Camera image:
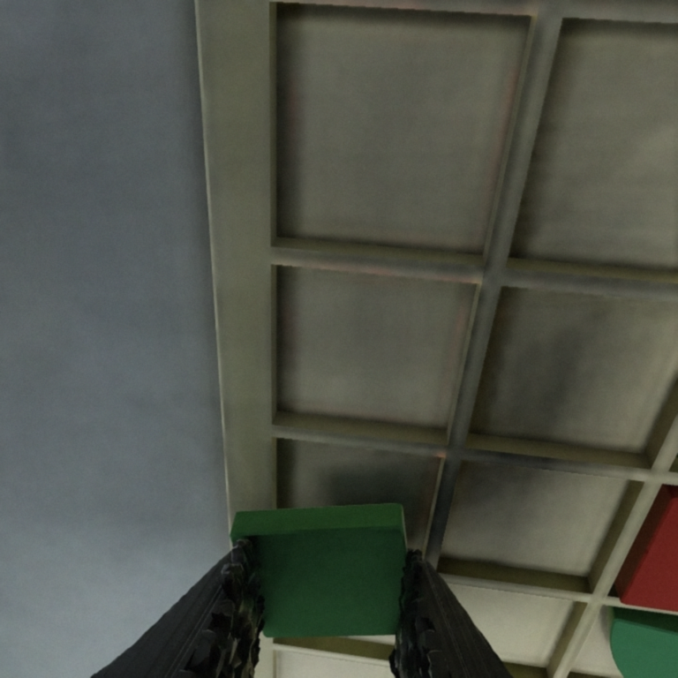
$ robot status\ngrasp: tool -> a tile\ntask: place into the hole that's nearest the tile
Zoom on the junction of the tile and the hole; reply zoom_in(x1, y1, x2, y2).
zoom_in(160, 270, 550, 660)
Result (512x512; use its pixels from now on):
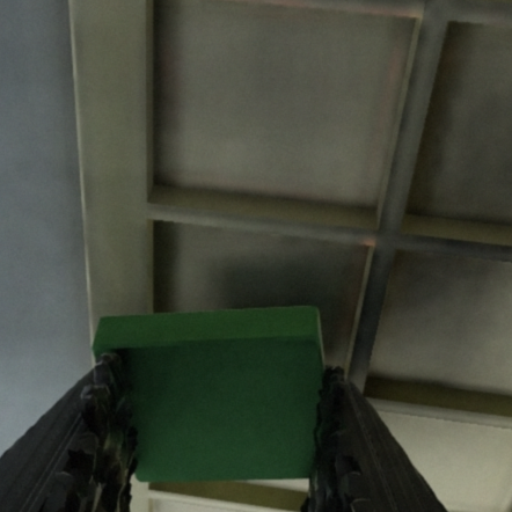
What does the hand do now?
Tilt the tile's rear end 3° left, pivoting on its leading end. Roll it 11° clockwise, as seen from its rear end. Shift the tile 2.2 mm right and 5.6 mm closer to the camera. Then slide it straight in.
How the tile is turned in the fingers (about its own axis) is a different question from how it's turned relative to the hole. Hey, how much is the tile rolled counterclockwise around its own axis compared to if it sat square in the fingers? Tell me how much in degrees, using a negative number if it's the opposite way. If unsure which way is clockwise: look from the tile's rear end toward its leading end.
11
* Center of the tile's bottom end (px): (222, 383)
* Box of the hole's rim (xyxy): [144, 216, 375, 396]
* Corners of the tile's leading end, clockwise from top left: (98, 314), (318, 303), (334, 444), (142, 449)
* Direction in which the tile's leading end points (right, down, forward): [0.07, -0.51, 0.86]
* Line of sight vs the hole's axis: 48°
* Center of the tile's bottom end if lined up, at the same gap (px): (245, 356)
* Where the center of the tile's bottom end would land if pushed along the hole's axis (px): (230, 338)
